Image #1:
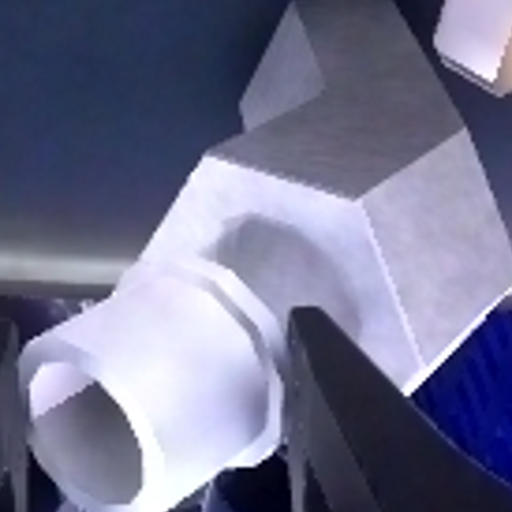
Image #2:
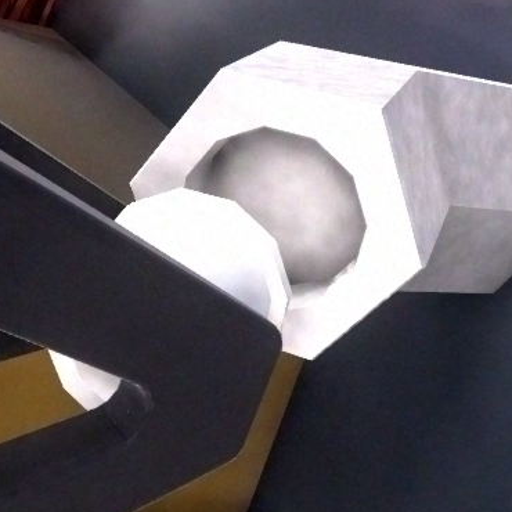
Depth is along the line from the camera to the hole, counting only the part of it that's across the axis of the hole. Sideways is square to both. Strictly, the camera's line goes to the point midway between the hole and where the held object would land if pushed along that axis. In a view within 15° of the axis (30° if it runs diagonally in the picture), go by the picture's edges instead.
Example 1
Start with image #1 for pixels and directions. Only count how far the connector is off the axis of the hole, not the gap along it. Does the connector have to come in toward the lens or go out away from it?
out

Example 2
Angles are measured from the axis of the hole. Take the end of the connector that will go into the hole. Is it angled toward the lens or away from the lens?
Toward the lens

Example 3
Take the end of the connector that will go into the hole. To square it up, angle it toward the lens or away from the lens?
Away from the lens

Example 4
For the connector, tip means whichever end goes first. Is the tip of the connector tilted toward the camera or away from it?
toward
